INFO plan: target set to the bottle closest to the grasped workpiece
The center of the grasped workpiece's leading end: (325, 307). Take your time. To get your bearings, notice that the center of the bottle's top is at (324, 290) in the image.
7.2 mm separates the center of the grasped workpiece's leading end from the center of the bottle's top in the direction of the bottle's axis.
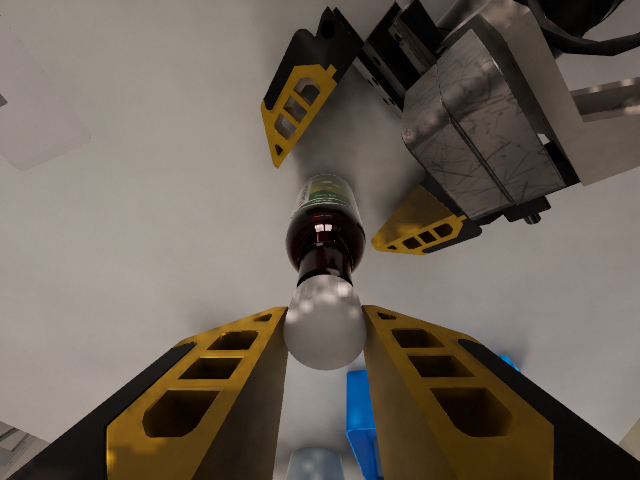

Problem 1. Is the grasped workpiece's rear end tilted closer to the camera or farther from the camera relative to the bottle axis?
Closer
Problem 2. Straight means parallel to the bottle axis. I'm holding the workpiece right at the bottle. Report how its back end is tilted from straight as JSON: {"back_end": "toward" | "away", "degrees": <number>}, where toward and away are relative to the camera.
{"back_end": "toward", "degrees": 19}
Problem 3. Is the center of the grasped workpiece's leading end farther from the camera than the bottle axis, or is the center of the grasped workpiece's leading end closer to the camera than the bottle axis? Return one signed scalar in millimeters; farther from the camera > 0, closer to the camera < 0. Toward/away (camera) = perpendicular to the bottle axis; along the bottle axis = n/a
3
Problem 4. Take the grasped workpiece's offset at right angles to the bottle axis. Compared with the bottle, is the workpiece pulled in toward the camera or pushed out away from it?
Pushed out
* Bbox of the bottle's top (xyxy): [296, 268, 353, 310]
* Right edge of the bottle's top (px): (353, 291)
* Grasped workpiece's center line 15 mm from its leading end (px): (324, 328)
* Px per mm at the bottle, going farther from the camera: 1.7
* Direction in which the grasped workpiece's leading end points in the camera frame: [0.04, -0.21, 0.98]
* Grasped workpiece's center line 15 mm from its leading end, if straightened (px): (325, 338)
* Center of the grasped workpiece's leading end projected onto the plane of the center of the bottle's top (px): (325, 295)
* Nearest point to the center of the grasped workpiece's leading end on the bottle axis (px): (324, 302)
